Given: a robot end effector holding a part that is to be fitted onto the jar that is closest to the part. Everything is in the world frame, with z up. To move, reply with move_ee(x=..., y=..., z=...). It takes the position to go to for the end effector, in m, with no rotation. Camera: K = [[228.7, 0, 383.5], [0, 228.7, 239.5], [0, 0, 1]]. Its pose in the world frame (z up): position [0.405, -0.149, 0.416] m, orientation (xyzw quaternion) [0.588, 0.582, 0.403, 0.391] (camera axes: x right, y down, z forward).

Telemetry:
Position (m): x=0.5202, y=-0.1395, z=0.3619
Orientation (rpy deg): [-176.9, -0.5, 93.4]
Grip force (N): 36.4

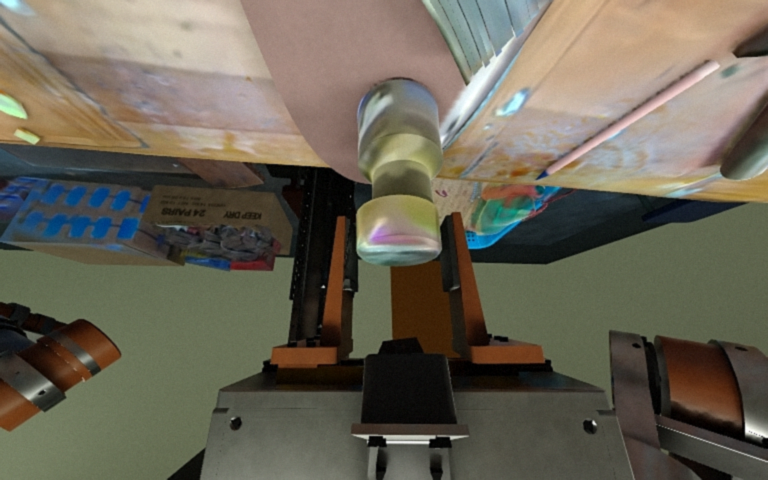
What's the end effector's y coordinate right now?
-0.1395

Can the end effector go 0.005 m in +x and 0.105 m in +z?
move_ee(x=0.5252, y=-0.1395, z=0.4669)
